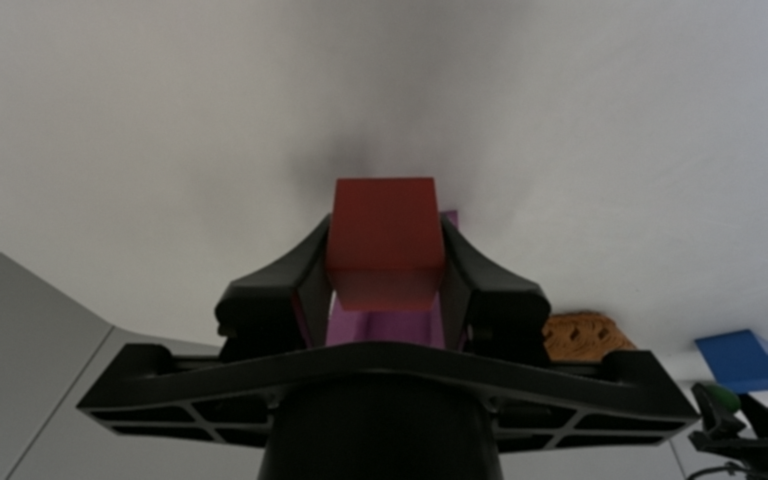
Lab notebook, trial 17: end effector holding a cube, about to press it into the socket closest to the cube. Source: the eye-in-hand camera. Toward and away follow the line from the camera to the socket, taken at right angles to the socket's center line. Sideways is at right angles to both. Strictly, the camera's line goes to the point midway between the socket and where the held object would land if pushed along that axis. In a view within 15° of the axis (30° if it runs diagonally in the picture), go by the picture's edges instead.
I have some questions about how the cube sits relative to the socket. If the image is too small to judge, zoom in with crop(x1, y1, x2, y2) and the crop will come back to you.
crop(280, 180, 530, 430)
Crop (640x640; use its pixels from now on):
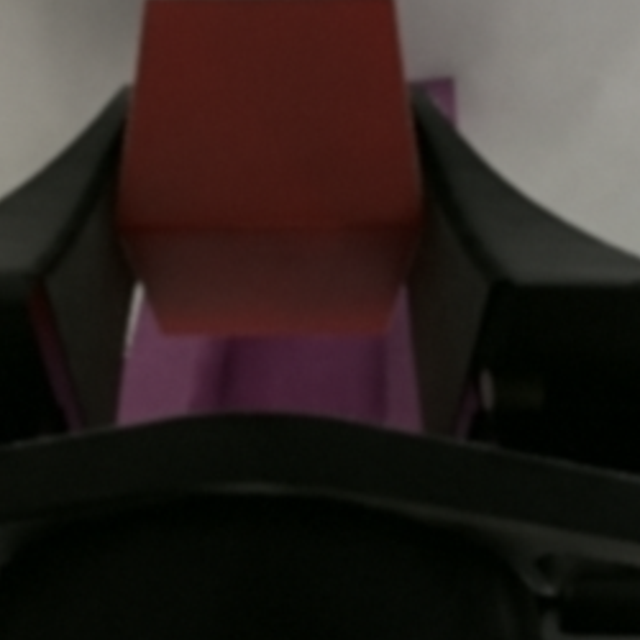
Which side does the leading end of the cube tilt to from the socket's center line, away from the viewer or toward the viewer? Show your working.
Leading end at (273, 230)
30 mm back along its center line: (270, 155)
If it were straight, that would be at (234, 143)
The difference has a component of 22.7 px toward the viewer
At about 3.94 px/mm, that's 22.7 / 3.94 = 5.8 mm
Its back end leans asin(5.8 / 30) = 11° that way, so its leading end points away from the viewer
=> away
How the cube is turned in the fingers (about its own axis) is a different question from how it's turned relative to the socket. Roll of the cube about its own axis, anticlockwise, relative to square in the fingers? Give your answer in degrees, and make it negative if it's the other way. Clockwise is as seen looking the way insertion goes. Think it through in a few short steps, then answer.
Across its leading end, its midline runs from (167, 231) to (378, 229)
Square in the fingers, that would run from (168, 230) to (379, 231)
So it's rolled about 1° anticlockwise
=> +1
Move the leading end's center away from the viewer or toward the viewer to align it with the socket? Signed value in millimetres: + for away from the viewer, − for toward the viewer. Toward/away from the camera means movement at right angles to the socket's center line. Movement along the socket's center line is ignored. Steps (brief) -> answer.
Leading end at (273, 230), socket at (291, 325)
Gap along the axis ≈ 33.3 mm
Pushed straight in, it lands at (305, 302)
Its miss has a component of 14.2 px away from the viewer
Scale that way ≈ 3.55 px/mm
Offset = 14.2 / 3.55 = 4.0 mm
=> -4.0
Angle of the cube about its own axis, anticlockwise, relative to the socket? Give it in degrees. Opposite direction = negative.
+5
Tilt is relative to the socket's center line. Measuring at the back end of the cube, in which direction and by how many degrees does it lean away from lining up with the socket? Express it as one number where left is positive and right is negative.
-10°
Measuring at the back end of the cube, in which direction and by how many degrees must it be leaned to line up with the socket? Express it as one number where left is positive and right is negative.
+10°
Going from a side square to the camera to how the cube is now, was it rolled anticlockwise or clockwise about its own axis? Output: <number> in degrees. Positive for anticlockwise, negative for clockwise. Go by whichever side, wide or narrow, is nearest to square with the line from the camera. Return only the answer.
-1
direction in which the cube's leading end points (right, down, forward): [0.02, 0.55, 0.84]
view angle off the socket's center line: 30°
